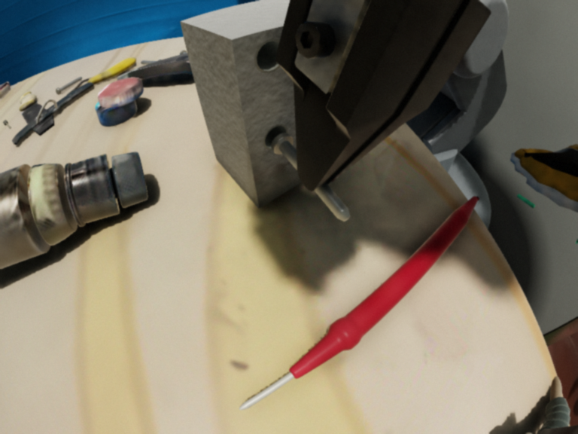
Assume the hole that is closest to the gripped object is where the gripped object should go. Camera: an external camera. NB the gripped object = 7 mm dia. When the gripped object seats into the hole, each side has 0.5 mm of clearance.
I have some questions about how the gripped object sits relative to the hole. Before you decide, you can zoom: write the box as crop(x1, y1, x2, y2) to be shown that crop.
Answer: crop(240, 80, 380, 220)
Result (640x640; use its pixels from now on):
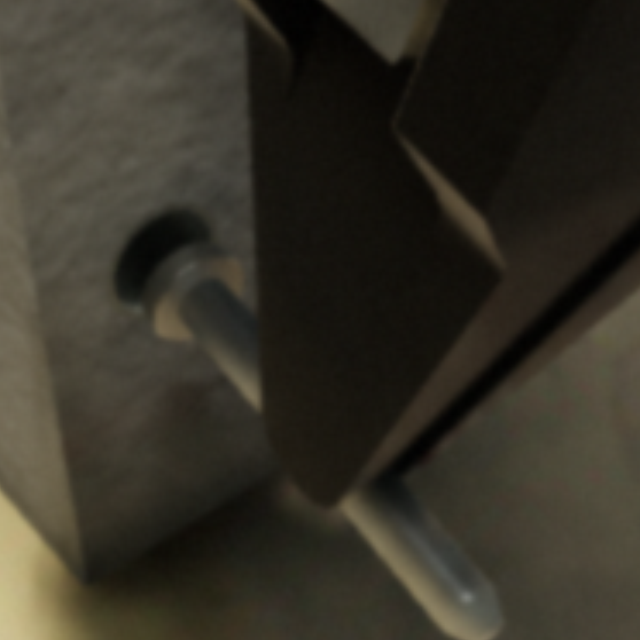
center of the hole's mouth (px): [163, 262]
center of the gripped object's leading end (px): [177, 273]
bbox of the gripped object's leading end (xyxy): [133, 232, 219, 313]
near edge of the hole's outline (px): [132, 236]
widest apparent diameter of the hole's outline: 120 px
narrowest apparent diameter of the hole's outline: 76 px
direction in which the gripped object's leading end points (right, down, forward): [-0.56, -0.75, 0.36]
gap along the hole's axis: 2.2 mm
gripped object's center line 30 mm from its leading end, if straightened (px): [505, 560]
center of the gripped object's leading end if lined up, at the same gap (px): [182, 277]
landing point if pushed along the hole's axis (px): [158, 257]
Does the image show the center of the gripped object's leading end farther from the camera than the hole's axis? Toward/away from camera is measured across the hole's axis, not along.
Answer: no
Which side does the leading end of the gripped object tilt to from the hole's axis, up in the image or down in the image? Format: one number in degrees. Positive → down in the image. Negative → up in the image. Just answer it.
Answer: -7
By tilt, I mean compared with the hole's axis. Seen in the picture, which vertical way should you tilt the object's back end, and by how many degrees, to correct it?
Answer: Up, 7°
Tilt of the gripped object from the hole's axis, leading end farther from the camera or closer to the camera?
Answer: closer
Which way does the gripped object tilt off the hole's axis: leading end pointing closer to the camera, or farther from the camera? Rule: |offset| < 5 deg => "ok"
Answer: ok
